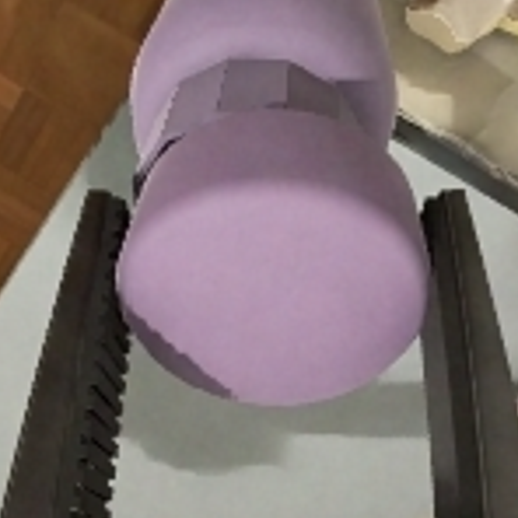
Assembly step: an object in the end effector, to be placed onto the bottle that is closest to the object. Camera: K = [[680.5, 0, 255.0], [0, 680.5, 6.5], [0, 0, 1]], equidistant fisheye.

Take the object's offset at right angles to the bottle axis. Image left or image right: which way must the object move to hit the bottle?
Image left
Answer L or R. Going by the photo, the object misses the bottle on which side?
R
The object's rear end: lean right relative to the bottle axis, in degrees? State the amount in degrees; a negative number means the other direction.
+1
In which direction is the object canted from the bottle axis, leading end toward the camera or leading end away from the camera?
away
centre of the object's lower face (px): (277, 225)
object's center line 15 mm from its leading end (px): (275, 275)
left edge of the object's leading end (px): (140, 211)
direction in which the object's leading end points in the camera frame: [0.05, -0.34, 0.94]
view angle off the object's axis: 39°
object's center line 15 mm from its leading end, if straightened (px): (273, 277)
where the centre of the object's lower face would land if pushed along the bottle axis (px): (278, 215)
